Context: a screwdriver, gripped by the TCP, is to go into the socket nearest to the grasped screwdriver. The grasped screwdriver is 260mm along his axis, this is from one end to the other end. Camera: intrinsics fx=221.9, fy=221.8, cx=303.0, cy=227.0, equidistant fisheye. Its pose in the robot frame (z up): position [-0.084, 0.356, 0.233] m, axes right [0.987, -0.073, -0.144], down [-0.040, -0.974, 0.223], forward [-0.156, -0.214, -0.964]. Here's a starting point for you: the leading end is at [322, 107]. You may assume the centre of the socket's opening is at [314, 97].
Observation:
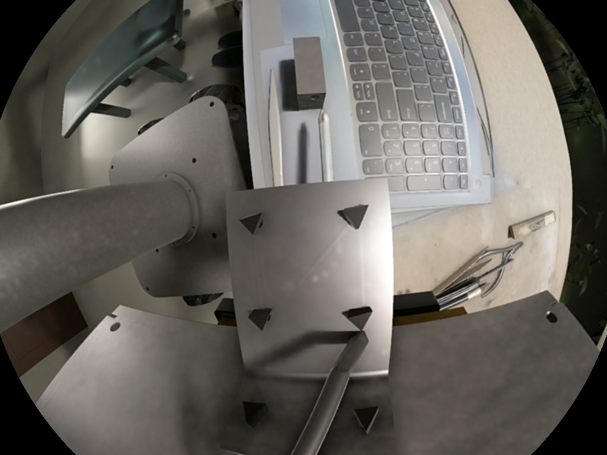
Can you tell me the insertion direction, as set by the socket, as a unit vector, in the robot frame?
[0.00, 1.00, 0.00]
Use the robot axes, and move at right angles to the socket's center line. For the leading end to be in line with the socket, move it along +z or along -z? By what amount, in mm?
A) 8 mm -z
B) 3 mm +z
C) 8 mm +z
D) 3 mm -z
A
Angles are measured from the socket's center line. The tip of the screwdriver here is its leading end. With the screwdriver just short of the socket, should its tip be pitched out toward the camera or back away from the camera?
Out toward the camera
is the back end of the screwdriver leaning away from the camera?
no
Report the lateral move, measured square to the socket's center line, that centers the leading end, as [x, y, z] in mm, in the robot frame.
[-5.7, 0.0, -8.5]
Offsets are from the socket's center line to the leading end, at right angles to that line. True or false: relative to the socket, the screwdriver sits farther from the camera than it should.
False
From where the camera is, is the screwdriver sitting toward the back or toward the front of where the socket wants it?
front
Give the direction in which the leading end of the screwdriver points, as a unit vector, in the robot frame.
[0.00, 0.98, -0.19]
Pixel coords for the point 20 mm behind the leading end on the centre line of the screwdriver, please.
[324, 132]
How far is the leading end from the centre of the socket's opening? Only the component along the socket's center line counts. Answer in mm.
12 mm
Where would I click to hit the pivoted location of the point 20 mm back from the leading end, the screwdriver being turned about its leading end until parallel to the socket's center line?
[325, 134]
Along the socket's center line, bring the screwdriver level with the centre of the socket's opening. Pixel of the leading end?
[321, 92]
